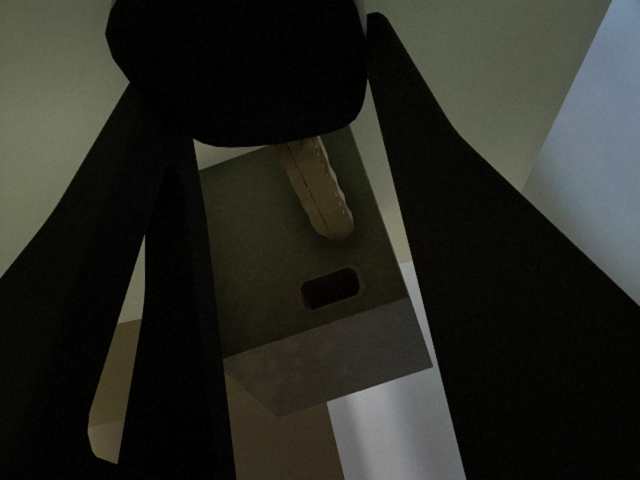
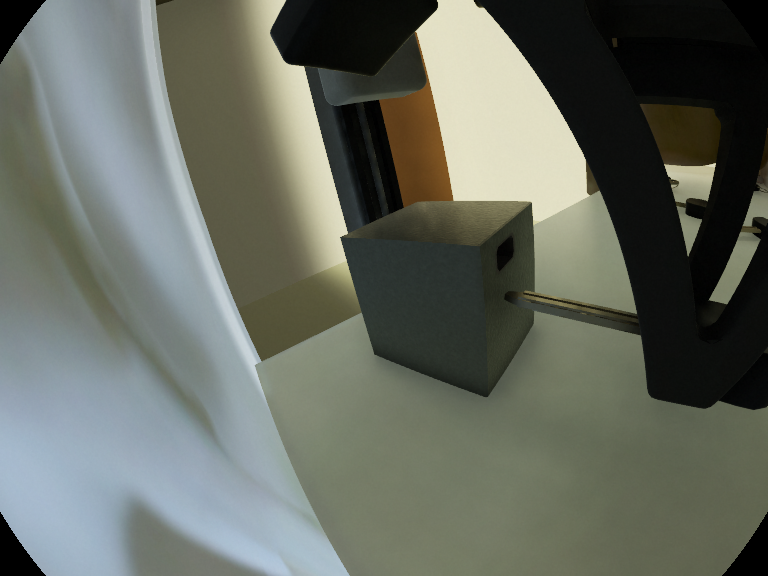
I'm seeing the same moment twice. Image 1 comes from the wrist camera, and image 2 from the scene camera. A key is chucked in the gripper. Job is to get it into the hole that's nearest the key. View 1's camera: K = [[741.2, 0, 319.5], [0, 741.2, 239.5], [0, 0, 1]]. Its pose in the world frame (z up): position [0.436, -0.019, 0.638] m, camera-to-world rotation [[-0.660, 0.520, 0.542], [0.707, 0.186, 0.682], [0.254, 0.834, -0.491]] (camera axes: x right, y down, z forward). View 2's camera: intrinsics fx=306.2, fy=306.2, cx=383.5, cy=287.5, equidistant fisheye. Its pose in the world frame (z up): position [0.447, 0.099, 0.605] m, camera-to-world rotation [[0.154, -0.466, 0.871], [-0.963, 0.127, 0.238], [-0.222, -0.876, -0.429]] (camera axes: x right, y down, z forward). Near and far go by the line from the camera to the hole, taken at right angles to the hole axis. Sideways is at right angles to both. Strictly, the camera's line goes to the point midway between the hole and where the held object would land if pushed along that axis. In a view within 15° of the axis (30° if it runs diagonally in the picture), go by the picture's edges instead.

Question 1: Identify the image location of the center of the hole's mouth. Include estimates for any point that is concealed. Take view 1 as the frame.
(329, 288)
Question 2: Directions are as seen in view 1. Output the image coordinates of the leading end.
(339, 236)
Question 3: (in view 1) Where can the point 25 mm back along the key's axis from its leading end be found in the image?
(308, 169)
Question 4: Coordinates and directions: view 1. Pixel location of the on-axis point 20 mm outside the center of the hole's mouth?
(305, 245)
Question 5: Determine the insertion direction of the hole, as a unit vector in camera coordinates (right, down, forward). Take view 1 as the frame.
[0.23, 0.44, 0.87]
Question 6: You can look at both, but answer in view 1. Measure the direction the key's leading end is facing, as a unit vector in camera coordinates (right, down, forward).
[0.24, 0.47, 0.85]
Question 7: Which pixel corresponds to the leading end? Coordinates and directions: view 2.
(506, 295)
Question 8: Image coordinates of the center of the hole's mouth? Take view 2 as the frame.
(505, 252)
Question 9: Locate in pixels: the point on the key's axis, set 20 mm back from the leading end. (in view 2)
(582, 311)
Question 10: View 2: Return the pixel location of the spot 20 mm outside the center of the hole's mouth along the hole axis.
(581, 261)
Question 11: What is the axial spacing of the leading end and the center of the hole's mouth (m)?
0.002
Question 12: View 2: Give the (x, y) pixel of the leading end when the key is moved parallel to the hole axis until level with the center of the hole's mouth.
(500, 294)
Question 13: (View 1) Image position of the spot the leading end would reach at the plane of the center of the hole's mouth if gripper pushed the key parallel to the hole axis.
(341, 240)
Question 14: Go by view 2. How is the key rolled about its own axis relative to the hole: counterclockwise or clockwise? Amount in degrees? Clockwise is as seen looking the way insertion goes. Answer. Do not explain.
14° clockwise
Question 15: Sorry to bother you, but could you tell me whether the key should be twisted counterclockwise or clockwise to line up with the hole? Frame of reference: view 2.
Counterclockwise
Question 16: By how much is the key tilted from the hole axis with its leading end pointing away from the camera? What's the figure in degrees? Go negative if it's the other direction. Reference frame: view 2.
-1
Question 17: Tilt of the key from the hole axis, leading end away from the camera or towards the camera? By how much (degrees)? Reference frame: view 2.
1° towards
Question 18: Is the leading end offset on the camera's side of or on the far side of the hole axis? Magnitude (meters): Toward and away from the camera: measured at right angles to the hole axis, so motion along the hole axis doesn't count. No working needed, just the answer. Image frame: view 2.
0.000 m
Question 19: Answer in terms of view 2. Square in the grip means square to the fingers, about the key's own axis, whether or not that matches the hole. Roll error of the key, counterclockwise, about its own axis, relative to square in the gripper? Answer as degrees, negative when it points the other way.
-6
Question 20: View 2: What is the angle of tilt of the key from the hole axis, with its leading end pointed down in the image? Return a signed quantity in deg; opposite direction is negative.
-2
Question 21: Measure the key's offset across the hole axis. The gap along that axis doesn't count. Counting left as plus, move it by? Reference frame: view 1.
7 mm
